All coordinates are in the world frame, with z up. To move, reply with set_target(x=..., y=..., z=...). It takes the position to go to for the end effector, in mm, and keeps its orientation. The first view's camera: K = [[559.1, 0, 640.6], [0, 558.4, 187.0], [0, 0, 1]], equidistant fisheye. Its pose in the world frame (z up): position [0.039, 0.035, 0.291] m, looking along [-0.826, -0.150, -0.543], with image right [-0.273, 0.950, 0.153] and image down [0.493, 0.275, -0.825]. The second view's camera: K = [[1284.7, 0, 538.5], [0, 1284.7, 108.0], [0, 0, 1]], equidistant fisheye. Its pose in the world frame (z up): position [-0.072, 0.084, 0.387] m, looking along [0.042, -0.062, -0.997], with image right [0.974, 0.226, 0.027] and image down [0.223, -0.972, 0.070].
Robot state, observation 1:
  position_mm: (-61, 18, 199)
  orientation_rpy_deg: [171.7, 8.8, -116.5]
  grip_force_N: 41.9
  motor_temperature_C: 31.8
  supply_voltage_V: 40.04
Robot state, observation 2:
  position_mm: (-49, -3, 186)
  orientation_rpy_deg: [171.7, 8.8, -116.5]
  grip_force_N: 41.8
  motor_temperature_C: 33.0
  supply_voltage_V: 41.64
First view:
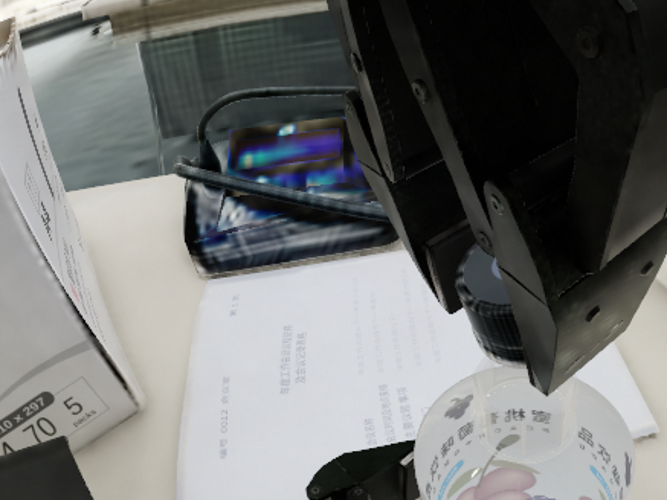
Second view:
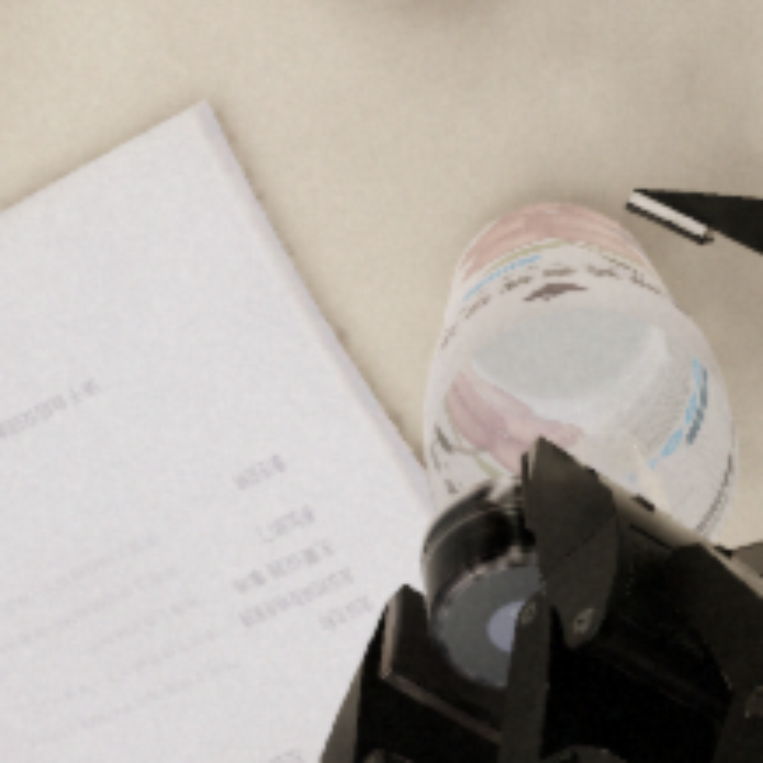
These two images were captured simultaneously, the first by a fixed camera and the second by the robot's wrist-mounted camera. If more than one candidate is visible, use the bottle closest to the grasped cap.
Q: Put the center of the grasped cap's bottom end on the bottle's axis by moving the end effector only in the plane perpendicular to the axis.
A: set_target(x=-35, y=0, z=186)

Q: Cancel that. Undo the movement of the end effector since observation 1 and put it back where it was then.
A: set_target(x=-61, y=18, z=199)
